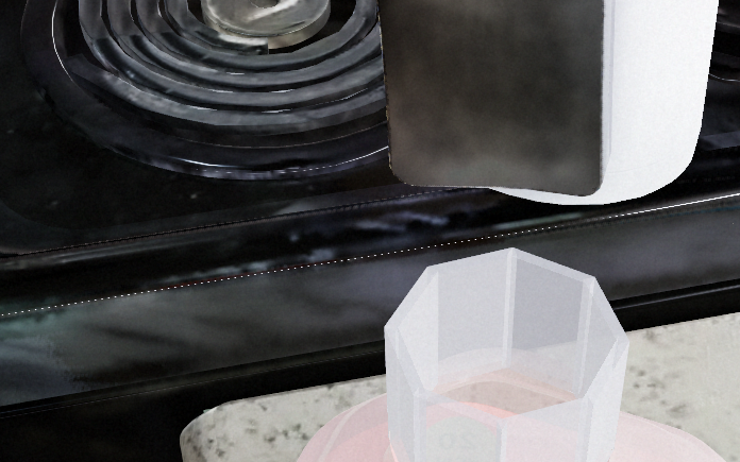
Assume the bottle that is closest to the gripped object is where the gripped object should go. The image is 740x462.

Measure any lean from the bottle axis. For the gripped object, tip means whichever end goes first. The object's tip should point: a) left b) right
b
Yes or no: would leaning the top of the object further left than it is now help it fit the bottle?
yes
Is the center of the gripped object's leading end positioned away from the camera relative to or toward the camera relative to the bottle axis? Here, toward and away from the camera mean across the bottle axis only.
away
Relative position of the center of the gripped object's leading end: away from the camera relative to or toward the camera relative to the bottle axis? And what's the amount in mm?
away, 17 mm
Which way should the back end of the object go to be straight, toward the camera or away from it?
Toward the camera, by 8°.
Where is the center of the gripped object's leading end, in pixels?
(551, 119)
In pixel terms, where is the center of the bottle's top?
(507, 334)
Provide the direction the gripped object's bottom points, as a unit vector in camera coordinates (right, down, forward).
[-0.15, 0.73, 0.67]
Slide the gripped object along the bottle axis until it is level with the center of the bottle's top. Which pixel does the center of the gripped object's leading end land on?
(543, 229)
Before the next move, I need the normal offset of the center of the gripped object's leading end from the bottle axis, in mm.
18 mm
